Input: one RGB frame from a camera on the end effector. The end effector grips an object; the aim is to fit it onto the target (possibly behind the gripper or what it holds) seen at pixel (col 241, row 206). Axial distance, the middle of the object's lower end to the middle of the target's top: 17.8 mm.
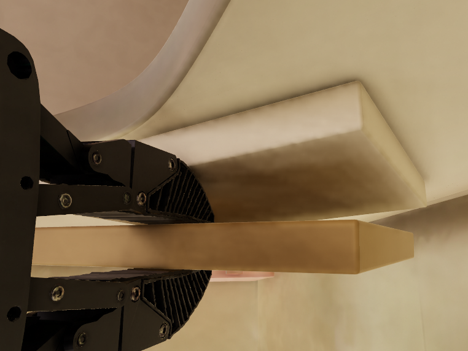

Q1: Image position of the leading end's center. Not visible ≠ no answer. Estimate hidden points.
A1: (227, 230)
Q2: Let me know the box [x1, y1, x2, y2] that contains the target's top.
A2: [10, 127, 428, 235]
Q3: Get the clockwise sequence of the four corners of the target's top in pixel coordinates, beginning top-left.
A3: (10, 204), (363, 127), (428, 207), (195, 235)
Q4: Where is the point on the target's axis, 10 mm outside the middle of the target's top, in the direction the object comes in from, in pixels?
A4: (240, 221)
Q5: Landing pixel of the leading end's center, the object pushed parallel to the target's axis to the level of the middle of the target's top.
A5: (228, 202)
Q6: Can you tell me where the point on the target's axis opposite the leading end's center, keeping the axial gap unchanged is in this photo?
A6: (240, 233)
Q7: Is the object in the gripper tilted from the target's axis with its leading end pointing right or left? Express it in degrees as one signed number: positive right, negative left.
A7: 0.5
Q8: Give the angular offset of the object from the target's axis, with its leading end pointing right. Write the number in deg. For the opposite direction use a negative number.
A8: 0.5
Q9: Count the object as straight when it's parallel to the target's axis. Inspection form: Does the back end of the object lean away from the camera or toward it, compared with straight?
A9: The back end leans 7.3° away from the camera.
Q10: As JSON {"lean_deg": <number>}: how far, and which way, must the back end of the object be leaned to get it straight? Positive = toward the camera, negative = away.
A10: {"lean_deg": 7.3}
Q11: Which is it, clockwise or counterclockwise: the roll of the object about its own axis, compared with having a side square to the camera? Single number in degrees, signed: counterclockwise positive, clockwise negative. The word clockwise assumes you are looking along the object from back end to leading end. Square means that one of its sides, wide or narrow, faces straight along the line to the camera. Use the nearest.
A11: 34.4
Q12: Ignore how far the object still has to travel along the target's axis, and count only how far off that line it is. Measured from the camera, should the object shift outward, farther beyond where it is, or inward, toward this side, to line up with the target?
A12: Outward
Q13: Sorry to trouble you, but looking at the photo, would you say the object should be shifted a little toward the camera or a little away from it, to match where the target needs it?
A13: away
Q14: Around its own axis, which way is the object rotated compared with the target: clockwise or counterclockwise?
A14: Clockwise
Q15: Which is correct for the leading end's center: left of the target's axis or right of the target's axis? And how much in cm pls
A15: Left, 0.80 cm
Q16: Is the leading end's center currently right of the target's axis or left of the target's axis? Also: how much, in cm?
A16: Left, 0.80 cm
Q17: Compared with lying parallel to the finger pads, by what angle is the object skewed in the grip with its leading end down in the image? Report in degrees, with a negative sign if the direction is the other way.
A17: -89.9
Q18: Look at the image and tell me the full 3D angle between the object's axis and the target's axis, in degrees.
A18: 7.3°
